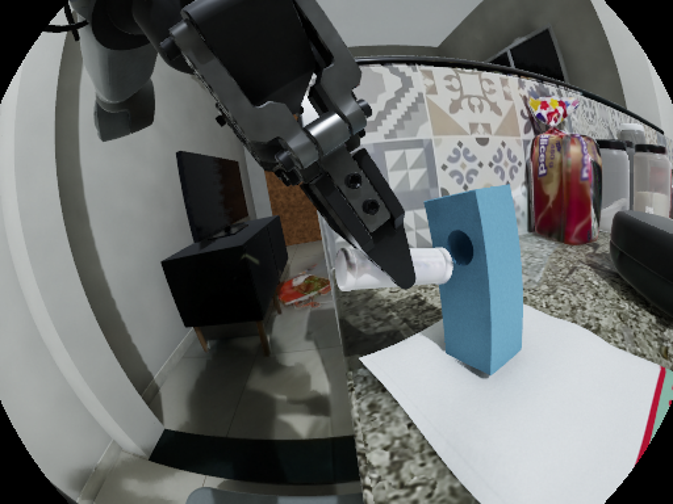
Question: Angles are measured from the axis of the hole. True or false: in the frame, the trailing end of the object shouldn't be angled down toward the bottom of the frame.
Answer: False
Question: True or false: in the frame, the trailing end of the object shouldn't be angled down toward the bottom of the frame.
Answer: False
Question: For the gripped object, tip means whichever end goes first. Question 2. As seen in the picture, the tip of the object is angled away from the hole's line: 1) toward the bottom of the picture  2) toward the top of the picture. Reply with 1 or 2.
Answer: 1
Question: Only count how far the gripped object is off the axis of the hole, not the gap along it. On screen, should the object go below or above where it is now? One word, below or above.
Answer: above
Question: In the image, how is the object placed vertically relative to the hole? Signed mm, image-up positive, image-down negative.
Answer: -5.2 mm
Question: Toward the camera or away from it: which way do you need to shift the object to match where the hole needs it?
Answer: Toward
